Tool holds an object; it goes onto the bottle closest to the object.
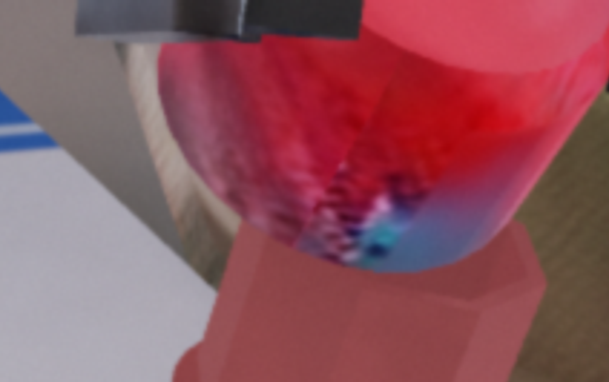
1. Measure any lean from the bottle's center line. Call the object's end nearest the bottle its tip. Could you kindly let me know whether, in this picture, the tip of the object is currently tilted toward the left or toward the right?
The tip is tilted toward the left.
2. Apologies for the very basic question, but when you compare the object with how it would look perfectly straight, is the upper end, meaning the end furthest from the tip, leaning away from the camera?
No
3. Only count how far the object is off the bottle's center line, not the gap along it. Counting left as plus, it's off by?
7.0 mm
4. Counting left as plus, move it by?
-7.0 mm
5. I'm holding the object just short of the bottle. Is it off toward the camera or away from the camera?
It's off toward the camera.
